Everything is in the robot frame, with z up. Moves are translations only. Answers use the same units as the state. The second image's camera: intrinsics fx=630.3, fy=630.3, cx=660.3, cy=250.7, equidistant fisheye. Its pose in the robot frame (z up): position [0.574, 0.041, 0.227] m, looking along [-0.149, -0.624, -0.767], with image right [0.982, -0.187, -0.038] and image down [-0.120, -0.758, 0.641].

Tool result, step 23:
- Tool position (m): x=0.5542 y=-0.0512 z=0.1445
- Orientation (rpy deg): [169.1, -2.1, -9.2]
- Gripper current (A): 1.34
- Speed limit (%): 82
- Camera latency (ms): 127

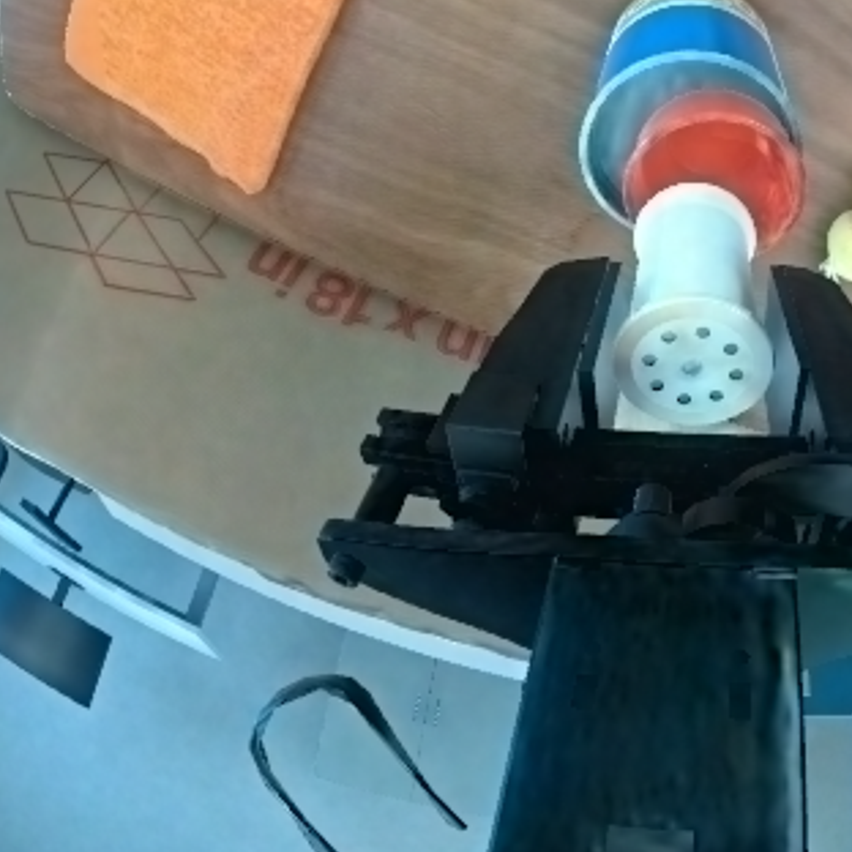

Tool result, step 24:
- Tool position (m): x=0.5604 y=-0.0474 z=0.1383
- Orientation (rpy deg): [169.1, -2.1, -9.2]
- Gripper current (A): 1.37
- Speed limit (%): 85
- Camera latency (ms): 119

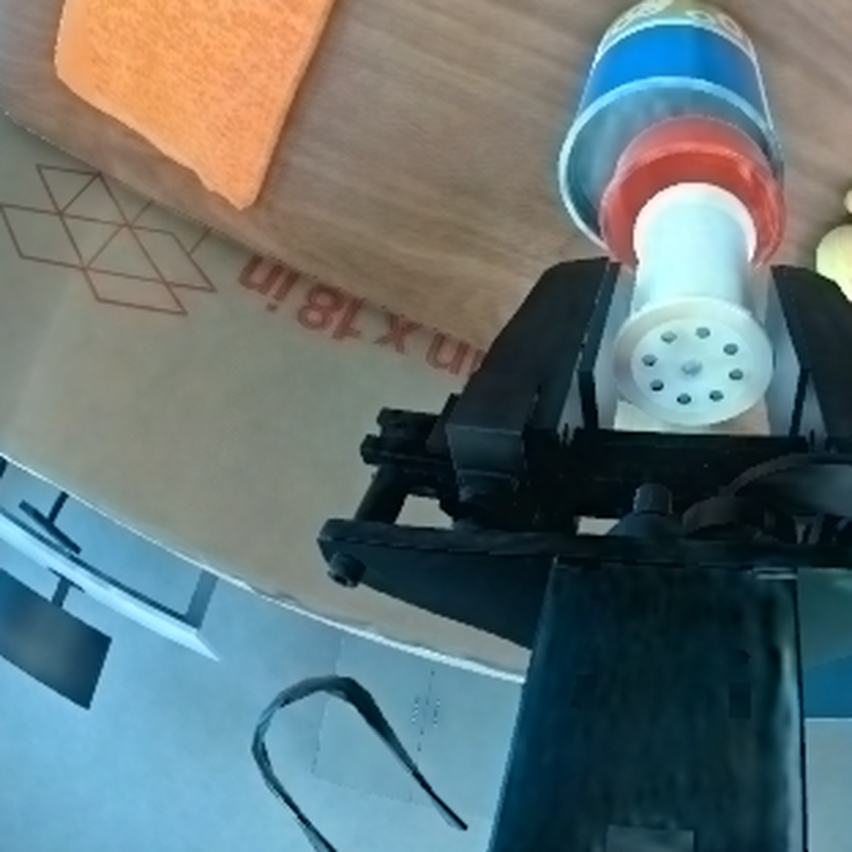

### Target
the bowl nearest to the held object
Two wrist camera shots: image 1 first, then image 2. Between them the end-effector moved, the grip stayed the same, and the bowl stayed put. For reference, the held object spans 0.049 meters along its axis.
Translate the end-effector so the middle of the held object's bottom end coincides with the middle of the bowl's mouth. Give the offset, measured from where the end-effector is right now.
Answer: x=-0.0004 y=-0.0003 z=-0.0054
